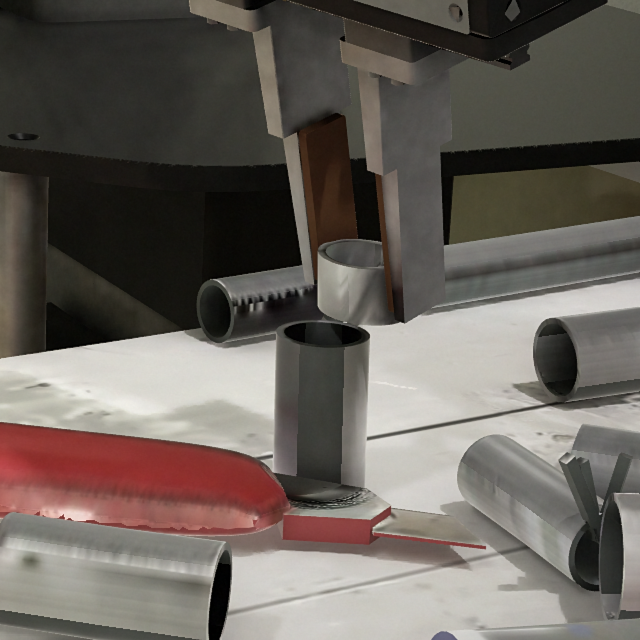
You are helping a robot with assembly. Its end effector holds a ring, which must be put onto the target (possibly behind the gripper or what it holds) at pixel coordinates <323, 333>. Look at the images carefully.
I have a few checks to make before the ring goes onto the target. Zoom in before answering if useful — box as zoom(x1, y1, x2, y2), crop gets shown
zoom(160, 140, 480, 460)
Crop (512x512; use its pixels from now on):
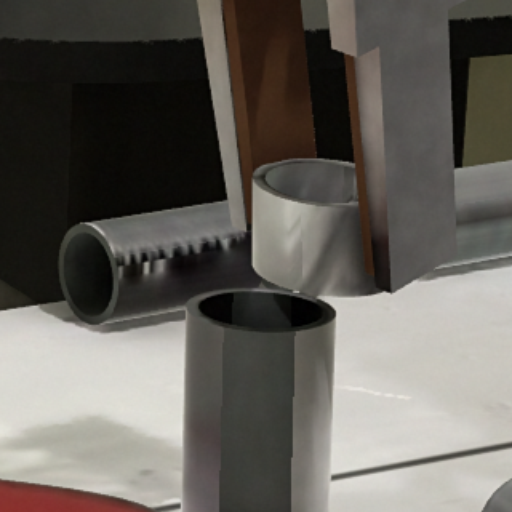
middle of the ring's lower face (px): [324, 273]
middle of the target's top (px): [261, 308]
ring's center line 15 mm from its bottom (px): [329, 191]
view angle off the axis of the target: 73.0°
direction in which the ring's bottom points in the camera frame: [-0.04, 0.93, 0.37]

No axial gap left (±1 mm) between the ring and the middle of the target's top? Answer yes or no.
no
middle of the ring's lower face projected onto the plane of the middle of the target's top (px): [323, 299]
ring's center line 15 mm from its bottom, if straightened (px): [329, 189]

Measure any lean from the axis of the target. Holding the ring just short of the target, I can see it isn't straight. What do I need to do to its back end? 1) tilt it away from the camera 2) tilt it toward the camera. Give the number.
1

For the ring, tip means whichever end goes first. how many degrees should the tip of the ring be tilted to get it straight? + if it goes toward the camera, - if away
+5.1°

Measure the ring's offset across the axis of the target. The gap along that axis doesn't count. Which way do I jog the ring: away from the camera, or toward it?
toward

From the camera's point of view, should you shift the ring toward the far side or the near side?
The near side
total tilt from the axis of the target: 5.2°
